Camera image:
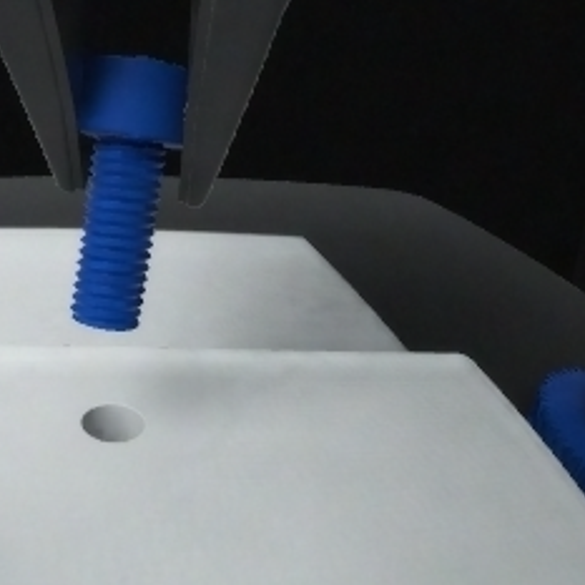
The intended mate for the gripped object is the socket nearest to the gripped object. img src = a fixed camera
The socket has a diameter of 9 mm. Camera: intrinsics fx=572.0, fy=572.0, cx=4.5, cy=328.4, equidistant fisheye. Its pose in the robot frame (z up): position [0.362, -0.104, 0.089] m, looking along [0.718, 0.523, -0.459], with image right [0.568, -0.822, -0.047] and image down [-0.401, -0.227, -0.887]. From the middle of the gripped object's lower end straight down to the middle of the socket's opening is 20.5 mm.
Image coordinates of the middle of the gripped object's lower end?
(104, 320)
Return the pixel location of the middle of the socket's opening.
(113, 421)
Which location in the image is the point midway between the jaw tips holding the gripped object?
(131, 162)
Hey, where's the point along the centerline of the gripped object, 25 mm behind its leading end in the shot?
(136, 97)
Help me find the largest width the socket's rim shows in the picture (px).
61 px
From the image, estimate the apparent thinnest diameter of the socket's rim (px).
37 px
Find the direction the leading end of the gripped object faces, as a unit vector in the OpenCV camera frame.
[-0.11, 0.95, 0.29]
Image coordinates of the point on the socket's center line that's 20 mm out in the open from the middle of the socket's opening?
(120, 293)
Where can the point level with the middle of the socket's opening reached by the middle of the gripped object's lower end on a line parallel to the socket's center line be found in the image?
(97, 459)
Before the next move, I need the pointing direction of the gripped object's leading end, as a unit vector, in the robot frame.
[-0.24, 0.03, -0.97]
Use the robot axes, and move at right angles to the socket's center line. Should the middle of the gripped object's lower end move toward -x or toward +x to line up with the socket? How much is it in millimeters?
+x, 8.5 mm
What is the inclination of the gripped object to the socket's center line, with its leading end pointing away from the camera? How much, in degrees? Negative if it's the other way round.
-12
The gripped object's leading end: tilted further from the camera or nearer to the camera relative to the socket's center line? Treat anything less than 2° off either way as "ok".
nearer
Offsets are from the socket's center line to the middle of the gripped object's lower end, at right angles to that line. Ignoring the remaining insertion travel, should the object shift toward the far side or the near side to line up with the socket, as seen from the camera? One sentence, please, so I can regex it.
It should shift toward the far side.
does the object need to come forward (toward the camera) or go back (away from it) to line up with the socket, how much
back, 8.5 mm
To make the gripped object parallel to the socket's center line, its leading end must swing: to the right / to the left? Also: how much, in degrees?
right, 7°
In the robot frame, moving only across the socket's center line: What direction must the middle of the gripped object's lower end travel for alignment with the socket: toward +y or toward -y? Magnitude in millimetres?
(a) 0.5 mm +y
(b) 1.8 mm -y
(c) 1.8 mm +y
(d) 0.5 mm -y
c
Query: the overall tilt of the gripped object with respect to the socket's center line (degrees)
14°
